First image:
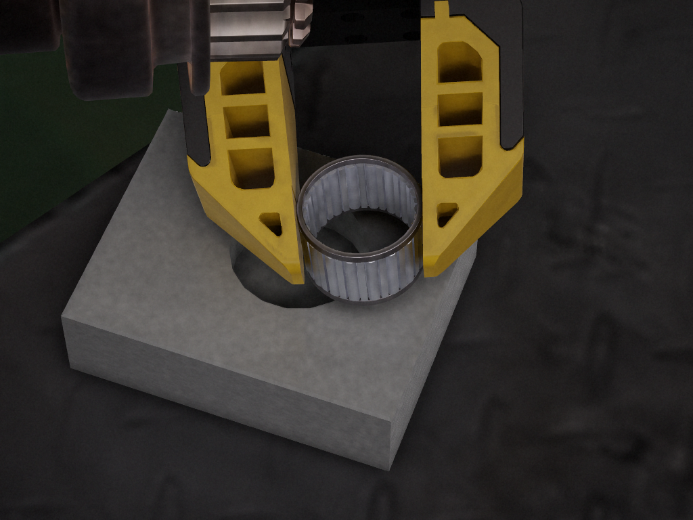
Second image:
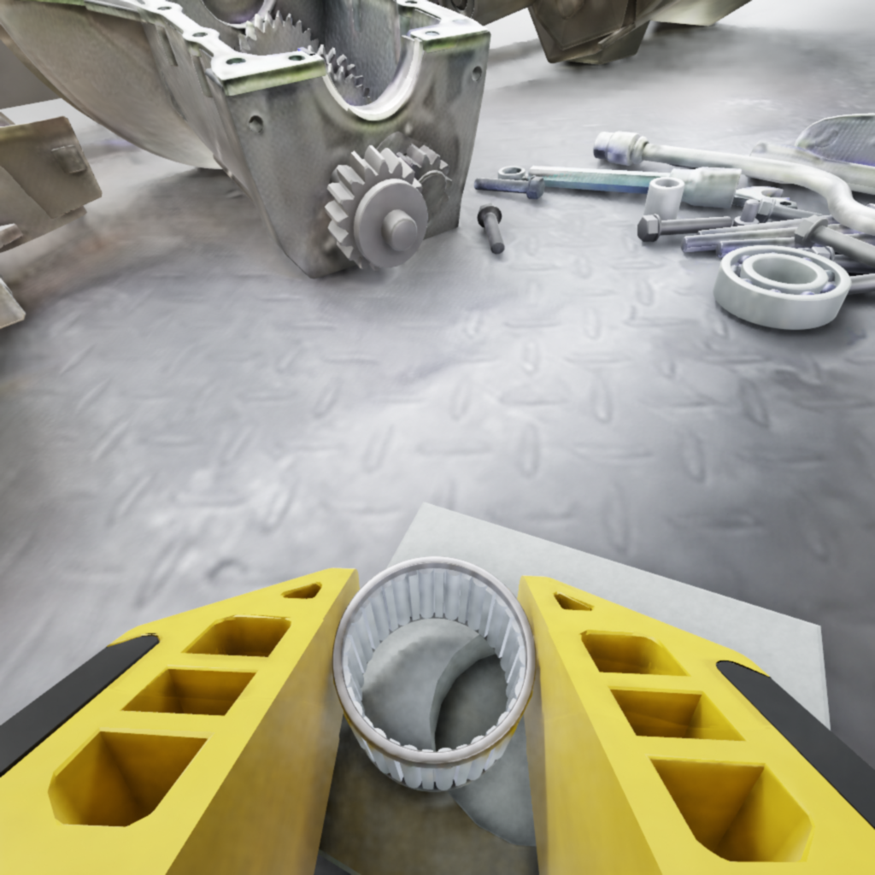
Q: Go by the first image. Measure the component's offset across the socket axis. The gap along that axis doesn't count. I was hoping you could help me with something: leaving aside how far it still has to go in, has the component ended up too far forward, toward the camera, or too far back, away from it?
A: forward

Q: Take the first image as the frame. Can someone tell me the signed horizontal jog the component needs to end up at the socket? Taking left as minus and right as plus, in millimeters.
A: -17.2 mm

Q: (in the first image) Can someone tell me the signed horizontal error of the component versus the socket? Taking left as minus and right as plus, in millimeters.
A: +17.2 mm

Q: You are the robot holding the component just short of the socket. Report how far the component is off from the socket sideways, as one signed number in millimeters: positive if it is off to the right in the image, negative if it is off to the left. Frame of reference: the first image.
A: +17.2 mm

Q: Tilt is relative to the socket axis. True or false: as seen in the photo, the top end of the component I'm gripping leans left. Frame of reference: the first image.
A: True
